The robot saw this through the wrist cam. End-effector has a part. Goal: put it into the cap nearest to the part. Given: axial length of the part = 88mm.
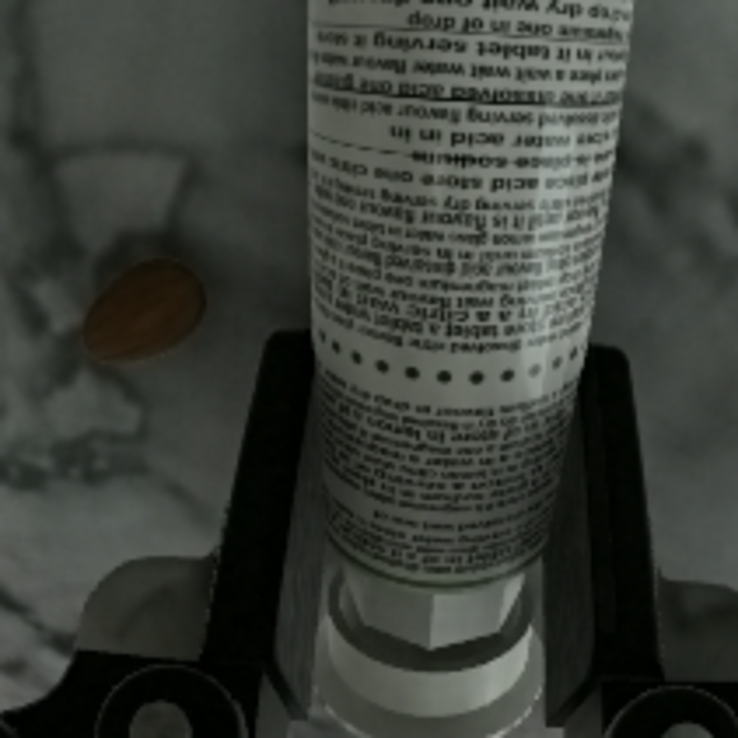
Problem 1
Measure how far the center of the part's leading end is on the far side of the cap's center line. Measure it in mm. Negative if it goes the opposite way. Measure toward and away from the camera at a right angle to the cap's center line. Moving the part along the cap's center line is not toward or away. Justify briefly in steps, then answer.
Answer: Leading end at (433, 582), cap at (430, 597)
Gap along the axis ≈ 4.1 mm
Pushed straight in, it lands at (432, 604)
Its miss has a component of 7.6 px to the near side
Scale that way ≈ 4.83 px/mm
Offset = 7.6 / 4.83 = 1.6 mm
=> -1.6
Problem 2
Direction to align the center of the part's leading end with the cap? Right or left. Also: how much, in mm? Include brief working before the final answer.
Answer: Leading end at (433, 582), cap at (430, 597)
Gap along the axis ≈ 4.1 mm
Pushed straight in, it lands at (432, 604)
Its miss has a component of 1.5 px right
Scale that way ≈ 7.28 px/mm
Offset = 1.5 / 7.28 = 0.2 mm
=> Left, 0.2 mm
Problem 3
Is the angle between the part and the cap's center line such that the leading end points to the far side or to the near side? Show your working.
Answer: If it were straight, the part would be seen about 50° from end-on
It's seen about 45° from end-on
Its rear end leans 50 - 45 = 5° to the near side, so its leading end points to the far side
=> Far side
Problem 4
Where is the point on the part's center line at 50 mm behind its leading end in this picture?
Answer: (457, 209)
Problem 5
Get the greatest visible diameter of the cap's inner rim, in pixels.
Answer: 180 px
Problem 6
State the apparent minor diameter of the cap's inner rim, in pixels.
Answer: 120 px
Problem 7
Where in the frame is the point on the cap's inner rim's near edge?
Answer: (427, 663)
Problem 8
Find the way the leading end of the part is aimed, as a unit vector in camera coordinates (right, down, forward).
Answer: [-0.05, 0.81, 0.59]
